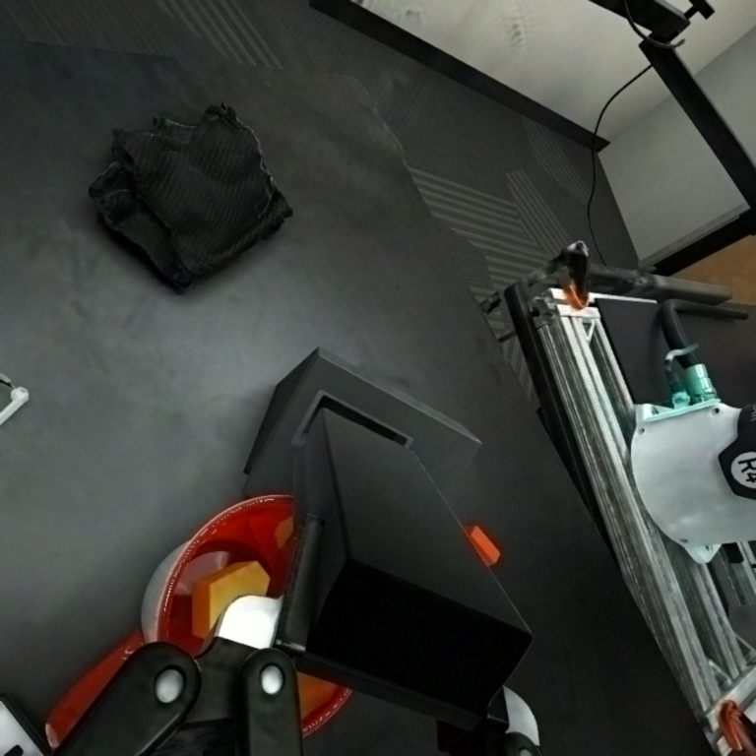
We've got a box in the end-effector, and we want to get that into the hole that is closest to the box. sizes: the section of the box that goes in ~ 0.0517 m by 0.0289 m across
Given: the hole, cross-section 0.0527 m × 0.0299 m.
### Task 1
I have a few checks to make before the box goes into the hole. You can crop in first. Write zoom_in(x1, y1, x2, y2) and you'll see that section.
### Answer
zoom_in(160, 290, 620, 750)
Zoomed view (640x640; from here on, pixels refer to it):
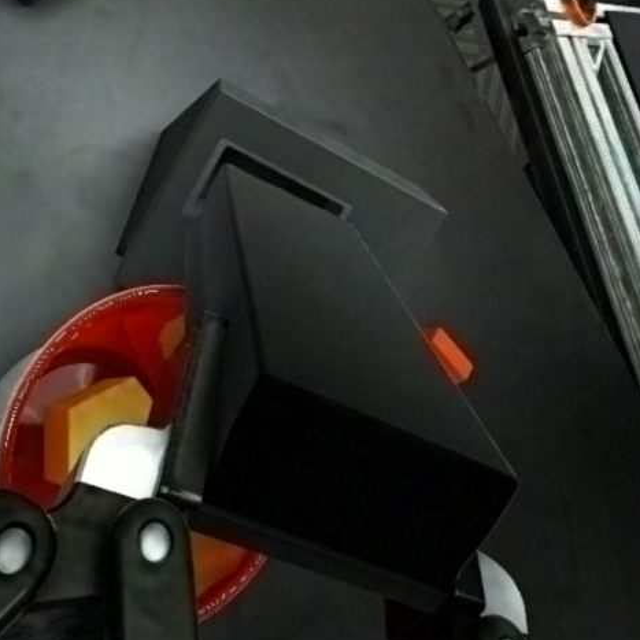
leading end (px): (270,228)
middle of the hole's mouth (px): (268,209)
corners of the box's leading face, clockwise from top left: (224,160), (353,223), (314,291), (185,233)
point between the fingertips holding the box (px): (312,378)
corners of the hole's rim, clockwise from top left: (226,144), (345,207), (307,271), (188,211)
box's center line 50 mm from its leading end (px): (290,292)
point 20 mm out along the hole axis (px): (271,225)
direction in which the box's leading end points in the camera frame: [-0.15, -0.20, 0.97]
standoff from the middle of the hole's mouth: 24.7 mm
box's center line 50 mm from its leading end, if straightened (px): (283,286)
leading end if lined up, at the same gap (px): (272,230)
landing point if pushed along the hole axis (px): (266,207)

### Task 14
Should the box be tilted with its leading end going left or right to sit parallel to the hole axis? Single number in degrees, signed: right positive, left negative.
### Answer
1.8
